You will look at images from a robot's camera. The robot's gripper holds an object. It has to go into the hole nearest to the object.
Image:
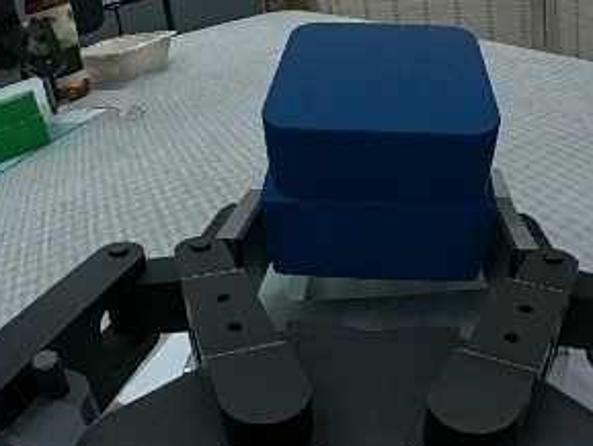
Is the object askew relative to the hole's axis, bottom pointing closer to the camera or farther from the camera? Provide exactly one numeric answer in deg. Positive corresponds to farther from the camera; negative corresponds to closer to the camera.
16
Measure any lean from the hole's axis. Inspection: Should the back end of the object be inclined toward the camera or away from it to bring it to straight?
The back end should be inclined 16° away from the camera.
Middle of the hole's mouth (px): (393, 234)
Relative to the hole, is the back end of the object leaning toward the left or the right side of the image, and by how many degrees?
Toward the right side, 7 degrees
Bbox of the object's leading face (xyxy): [271, 144, 479, 281]
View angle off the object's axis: 45°
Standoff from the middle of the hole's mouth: 14 mm
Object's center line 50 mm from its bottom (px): (382, 80)
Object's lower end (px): (378, 205)
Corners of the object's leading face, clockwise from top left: (300, 144), (460, 150), (479, 281), (271, 273)
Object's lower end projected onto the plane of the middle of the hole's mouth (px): (382, 238)
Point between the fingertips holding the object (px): (377, 224)
